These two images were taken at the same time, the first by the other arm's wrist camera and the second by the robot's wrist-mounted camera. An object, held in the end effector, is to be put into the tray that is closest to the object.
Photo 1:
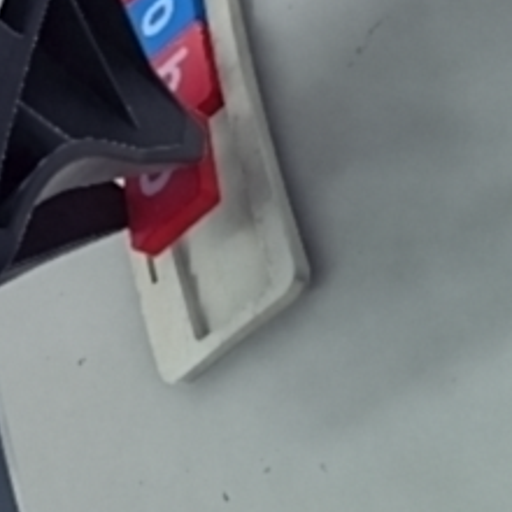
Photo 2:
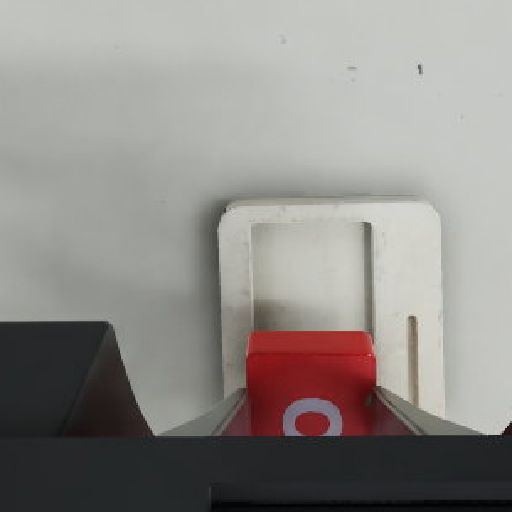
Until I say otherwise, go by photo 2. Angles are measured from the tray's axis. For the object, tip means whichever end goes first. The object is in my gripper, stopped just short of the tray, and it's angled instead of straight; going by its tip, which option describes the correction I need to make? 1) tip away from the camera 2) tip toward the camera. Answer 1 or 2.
1

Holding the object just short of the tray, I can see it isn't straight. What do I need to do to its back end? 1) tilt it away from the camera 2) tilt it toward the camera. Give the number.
2

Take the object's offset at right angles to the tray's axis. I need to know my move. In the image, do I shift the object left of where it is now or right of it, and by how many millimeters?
Right of it, 1.7 mm

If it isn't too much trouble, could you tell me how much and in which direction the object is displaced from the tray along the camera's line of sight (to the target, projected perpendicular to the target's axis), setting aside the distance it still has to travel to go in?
4.8 mm away from the camera

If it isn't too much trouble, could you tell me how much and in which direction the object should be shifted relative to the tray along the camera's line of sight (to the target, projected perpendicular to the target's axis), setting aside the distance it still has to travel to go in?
4.8 mm toward the camera

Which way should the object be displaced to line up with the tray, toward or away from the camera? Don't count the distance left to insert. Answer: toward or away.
toward
